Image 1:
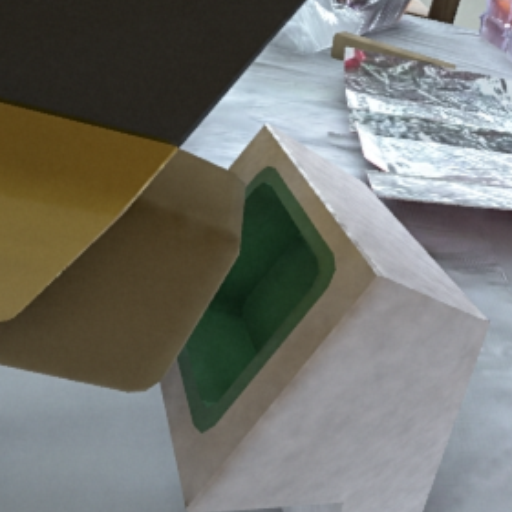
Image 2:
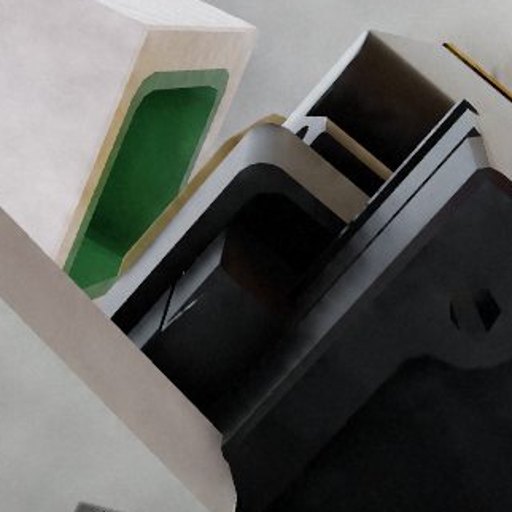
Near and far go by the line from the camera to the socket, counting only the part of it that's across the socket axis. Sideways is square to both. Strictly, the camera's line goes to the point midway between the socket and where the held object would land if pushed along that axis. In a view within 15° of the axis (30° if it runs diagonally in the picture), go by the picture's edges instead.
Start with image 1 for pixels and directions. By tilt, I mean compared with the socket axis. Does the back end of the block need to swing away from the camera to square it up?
No
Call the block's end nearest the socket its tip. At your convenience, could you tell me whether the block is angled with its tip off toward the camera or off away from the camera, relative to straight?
Toward
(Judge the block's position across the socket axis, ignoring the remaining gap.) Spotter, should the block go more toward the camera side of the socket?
No
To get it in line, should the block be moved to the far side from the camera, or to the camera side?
To the far side from the camera, 3.7 mm.
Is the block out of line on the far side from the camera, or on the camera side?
On the camera side, 3.7 mm.
